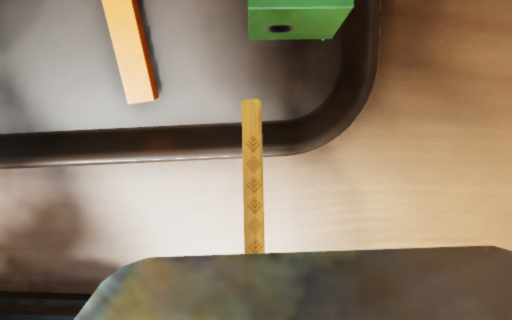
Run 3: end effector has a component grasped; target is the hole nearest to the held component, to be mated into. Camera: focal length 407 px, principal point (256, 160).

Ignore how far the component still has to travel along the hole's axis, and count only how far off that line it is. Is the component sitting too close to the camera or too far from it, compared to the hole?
Too close

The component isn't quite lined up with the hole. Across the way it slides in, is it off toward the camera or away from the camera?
toward

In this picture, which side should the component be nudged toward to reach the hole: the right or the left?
It should be nudged toward the right.
